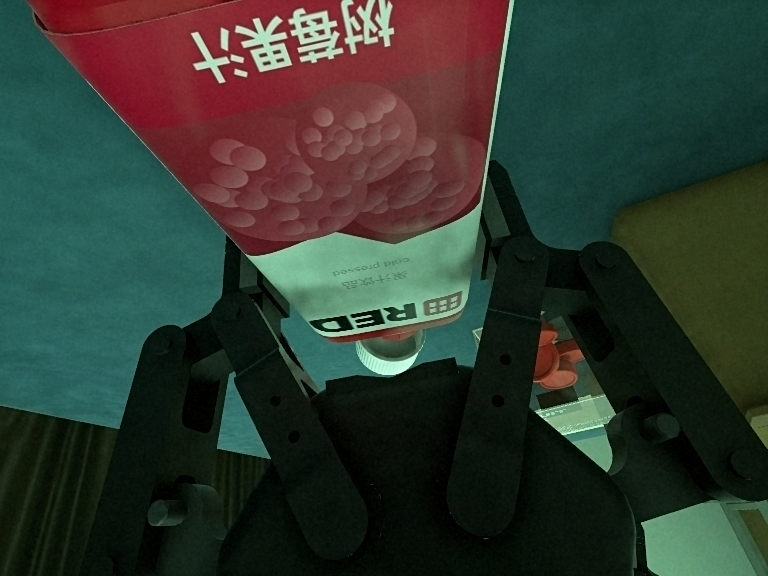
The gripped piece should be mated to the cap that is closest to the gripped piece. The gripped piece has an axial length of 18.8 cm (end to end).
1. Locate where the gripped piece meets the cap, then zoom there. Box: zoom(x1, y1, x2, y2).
zoom(270, 80, 580, 390)
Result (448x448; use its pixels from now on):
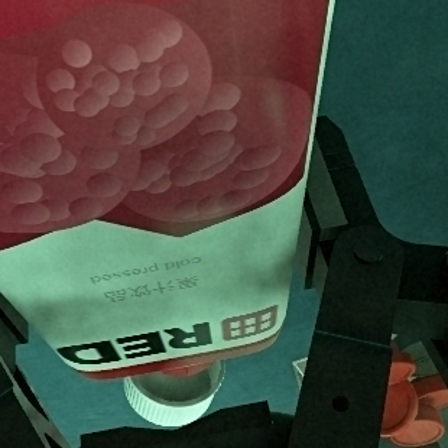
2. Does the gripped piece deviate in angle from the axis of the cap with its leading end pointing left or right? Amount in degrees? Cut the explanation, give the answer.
Right, 11°
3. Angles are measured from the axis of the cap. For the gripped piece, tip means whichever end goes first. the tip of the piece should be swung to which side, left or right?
left
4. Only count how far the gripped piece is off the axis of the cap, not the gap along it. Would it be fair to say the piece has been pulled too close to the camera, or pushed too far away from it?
pushed
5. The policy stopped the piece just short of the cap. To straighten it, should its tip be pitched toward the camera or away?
Its tip should be pitched toward the camera.
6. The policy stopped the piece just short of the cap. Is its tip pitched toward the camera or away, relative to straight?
Its tip is pitched away from the camera.
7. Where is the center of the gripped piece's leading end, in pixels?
[181, 331]
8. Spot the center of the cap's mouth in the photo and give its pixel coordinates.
[175, 359]
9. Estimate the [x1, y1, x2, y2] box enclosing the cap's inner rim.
[130, 320, 220, 401]
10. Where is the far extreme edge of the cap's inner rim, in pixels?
[185, 321]
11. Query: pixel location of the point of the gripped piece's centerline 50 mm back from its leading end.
[162, 268]
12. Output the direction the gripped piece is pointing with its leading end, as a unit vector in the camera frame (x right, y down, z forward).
[0.13, 0.40, 0.91]
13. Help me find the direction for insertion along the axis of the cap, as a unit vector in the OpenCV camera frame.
[-0.12, 0.54, 0.83]
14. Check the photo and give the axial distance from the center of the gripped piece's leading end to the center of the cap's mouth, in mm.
18.1 mm
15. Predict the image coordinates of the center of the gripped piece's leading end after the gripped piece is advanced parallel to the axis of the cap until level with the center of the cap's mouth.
[174, 355]
